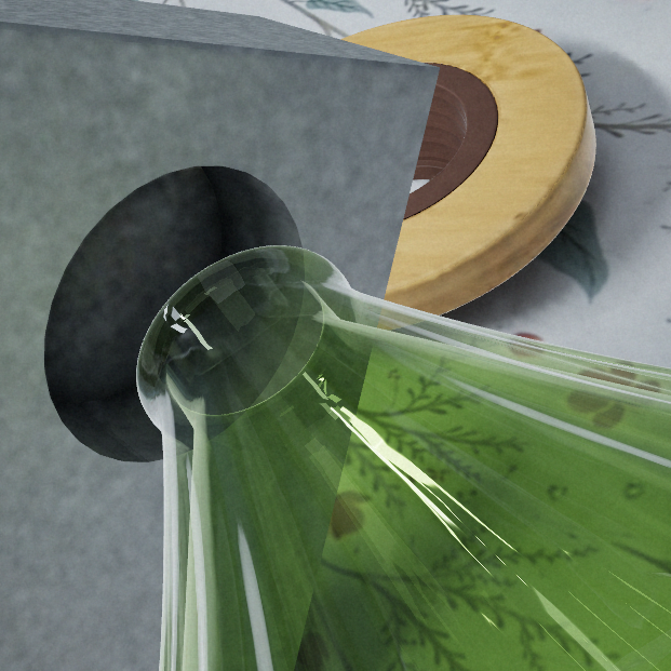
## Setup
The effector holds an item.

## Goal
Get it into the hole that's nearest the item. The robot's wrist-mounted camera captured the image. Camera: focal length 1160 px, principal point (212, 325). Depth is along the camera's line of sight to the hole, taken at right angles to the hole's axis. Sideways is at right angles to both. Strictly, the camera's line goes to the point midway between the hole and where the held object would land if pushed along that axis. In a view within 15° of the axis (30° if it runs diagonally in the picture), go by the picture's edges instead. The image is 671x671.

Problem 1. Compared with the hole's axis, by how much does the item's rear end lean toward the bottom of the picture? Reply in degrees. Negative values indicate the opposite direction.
+15
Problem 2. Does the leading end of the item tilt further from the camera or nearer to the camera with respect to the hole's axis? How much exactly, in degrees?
2° further
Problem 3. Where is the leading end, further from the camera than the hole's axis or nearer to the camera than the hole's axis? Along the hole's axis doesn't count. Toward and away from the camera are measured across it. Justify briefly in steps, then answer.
Leading end at (242, 341), hole at (183, 319)
Gap along the axis ≈ 5.6 mm
Pushed straight in, it lands at (216, 325)
Its miss has a component of 31.0 px further from the camera
Scale that way ≈ 5.56 px/mm
Offset = 31.0 / 5.56 = 5.6 mm
Answer: further
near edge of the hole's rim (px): (74, 252)
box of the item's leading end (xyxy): [132, 240, 346, 433]
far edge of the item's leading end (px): (309, 384)
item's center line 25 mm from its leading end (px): (339, 470)
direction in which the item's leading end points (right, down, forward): [-0.42, -0.57, 0.71]
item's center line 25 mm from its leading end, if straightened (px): (378, 425)
